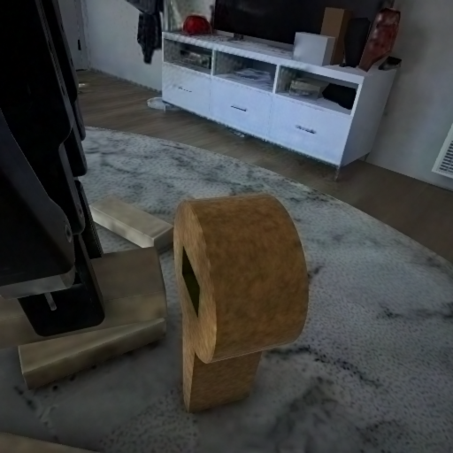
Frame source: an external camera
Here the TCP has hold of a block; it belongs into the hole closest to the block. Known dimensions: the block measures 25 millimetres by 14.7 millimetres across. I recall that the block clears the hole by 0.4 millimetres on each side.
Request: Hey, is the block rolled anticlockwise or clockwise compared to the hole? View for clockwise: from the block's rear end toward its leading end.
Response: Clockwise

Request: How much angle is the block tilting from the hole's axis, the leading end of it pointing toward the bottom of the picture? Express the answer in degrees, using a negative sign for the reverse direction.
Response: -0.8

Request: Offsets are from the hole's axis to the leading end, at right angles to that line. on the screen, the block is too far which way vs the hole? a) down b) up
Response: b

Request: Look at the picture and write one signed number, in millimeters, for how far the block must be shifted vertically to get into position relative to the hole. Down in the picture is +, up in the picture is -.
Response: +1.8 mm

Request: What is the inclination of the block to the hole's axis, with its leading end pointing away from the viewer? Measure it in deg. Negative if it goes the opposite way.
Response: -4.7

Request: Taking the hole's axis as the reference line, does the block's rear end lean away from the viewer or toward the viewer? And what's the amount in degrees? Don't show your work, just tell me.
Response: Away, 4.7°

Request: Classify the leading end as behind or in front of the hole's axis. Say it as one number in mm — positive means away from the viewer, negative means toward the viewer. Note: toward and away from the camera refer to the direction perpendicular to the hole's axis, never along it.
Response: 2.1

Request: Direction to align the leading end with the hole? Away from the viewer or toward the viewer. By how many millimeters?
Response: Toward, 2.1 mm

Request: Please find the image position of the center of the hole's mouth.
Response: [190, 280]

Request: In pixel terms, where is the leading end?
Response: [162, 279]

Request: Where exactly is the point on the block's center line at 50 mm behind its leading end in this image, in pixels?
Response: [19, 304]

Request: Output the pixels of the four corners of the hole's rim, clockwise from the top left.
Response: [182, 244], [199, 287], [197, 318], [182, 273]

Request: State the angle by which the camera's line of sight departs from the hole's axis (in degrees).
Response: 78.3°

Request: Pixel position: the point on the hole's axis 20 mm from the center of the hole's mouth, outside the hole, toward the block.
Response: [137, 288]

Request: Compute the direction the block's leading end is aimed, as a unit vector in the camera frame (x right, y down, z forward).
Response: [0.96, -0.14, 0.24]

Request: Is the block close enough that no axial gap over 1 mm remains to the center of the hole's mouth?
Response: No

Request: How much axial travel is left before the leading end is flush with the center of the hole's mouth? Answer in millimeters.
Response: 10.3 mm

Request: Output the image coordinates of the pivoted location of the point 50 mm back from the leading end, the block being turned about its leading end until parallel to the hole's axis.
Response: [16, 302]

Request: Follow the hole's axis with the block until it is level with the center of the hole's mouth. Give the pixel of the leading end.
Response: [188, 275]
